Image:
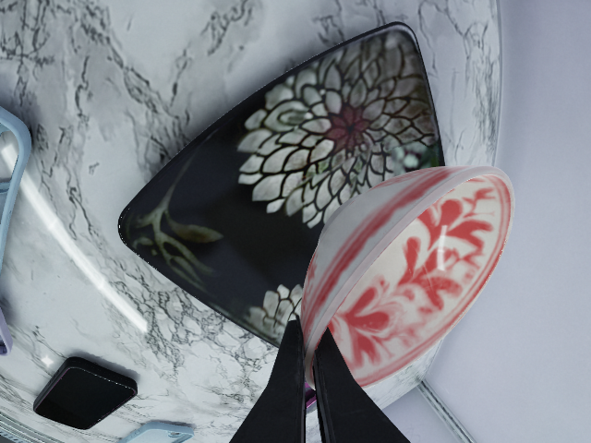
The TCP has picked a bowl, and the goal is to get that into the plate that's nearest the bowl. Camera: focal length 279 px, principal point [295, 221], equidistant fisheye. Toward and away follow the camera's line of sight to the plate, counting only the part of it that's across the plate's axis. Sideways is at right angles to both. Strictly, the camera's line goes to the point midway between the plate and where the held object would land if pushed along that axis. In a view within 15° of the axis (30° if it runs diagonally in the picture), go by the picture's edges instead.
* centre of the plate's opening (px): [340, 223]
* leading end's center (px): [357, 234]
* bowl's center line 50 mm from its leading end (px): [423, 294]
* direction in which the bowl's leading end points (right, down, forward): [-0.42, -0.48, 0.77]
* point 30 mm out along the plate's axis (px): [367, 249]
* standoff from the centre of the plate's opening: 29.2 mm
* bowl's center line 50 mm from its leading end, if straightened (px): [422, 296]
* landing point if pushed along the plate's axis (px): [330, 209]
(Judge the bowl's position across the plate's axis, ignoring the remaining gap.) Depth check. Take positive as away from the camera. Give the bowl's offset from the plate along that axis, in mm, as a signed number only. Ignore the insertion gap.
-15.1
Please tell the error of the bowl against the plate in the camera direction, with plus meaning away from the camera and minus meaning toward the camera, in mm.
-15.1 mm
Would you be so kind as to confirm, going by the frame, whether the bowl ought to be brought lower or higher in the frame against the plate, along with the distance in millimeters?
Lower, 2.3 mm
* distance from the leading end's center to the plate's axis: 15.3 mm
